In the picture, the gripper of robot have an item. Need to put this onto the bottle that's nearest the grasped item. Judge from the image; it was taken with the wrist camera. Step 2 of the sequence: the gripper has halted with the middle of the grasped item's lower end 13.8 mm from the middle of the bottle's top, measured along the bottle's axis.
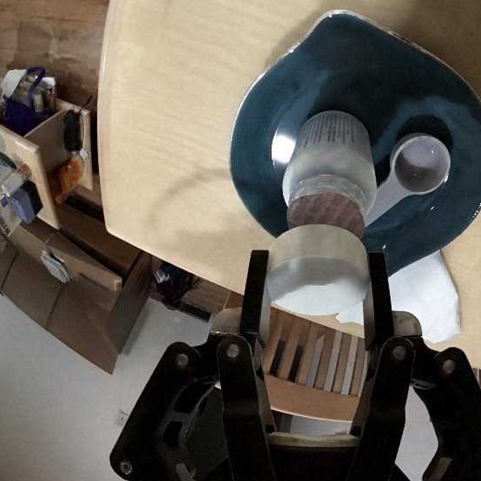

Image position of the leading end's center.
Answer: (317, 259)

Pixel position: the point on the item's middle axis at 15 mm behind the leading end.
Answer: (317, 287)

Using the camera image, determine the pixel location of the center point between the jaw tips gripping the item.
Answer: (317, 259)

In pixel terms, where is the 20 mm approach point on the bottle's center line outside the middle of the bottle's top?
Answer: (322, 257)

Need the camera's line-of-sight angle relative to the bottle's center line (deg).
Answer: 43°

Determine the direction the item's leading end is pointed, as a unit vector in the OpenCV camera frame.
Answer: [0.07, -0.70, 0.71]

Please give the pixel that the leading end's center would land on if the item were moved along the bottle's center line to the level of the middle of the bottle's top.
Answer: (320, 238)

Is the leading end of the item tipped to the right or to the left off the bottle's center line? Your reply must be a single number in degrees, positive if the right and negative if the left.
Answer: -6

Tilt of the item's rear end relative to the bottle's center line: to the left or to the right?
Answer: Right

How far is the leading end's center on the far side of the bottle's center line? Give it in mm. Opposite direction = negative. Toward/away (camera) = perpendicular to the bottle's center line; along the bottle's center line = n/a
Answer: +9.5

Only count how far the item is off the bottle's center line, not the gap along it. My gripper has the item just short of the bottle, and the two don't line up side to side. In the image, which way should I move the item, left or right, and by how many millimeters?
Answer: Right, 1.8 mm

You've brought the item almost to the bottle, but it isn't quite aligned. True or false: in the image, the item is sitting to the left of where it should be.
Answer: True
